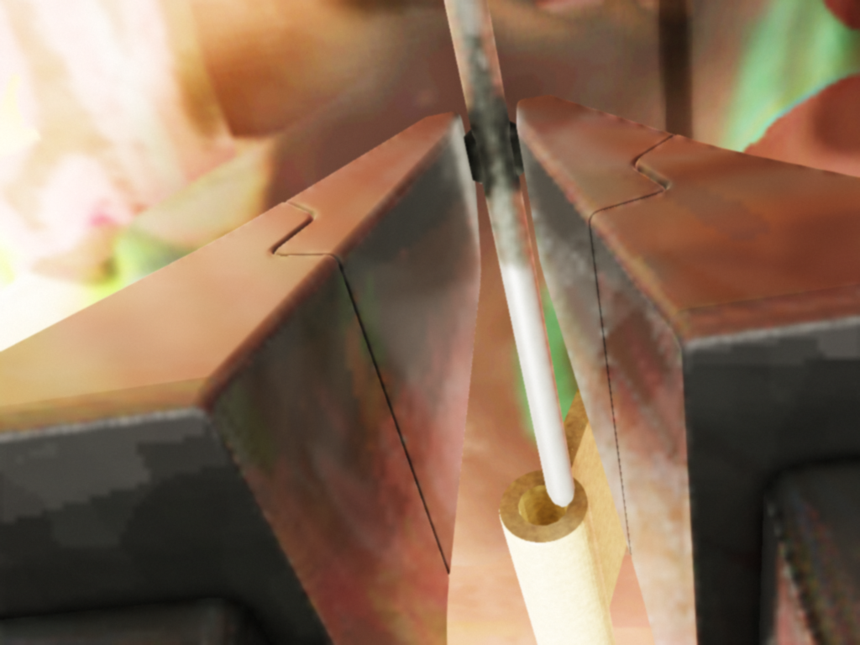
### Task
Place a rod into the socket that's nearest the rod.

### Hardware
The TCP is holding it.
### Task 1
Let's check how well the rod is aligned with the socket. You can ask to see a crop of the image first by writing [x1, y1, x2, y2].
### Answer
[460, 350, 670, 560]
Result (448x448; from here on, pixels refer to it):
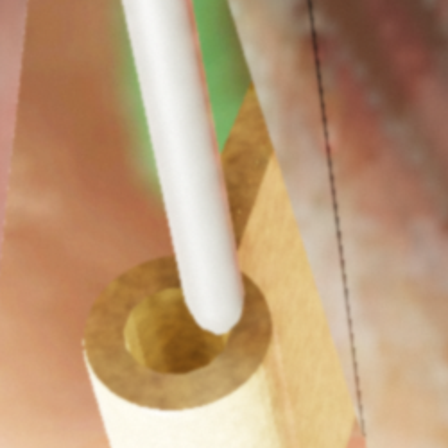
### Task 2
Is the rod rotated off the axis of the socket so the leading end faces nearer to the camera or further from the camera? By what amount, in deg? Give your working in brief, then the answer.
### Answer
If it were straight, the rod would be seen about 37° from end-on
It's seen about 38° from end-on
Its tail end leans 38 - 37 = 1° further from the camera, so its leading end points nearer to the camera
Final answer: 1 degree nearer
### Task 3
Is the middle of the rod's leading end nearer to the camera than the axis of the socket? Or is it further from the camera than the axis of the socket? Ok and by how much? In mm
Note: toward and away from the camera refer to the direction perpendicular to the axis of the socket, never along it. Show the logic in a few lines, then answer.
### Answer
Leading end at (220, 325), socket at (176, 330)
Gap along the axis ≈ 2.3 mm
Pushed straight in, it lands at (224, 343)
Its miss has a component of 22.7 px nearer to the camera
Scale that way ≈ 10.53 px/mm
Offset = 22.7 / 10.53 = 2.2 mm
Final answer: 2.2 mm nearer
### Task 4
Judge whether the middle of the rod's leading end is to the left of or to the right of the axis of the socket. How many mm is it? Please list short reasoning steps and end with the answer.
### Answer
Leading end at (220, 325), socket at (176, 330)
Gap along the axis ≈ 2.3 mm
Pushed straight in, it lands at (224, 343)
Its miss has a component of 43.1 px to the right
Scale that way ≈ 12.86 px/mm
Offset = 43.1 / 12.86 = 3.4 mm
Final answer: 3.4 mm right
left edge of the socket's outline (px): (124, 341)
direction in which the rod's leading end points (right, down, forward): [0.21, 0.74, 0.64]
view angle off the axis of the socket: 37 degrees
